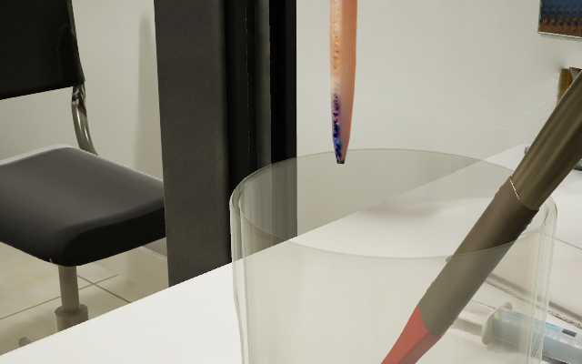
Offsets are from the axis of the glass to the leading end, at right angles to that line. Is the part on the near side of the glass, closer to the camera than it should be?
No
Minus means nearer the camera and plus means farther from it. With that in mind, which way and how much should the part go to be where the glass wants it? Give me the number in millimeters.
-24 mm
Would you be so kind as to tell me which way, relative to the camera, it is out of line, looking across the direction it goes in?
Away from the camera
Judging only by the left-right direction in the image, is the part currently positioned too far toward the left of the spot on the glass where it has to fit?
Yes
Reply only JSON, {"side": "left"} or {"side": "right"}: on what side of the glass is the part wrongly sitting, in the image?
{"side": "left"}
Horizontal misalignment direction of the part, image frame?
left
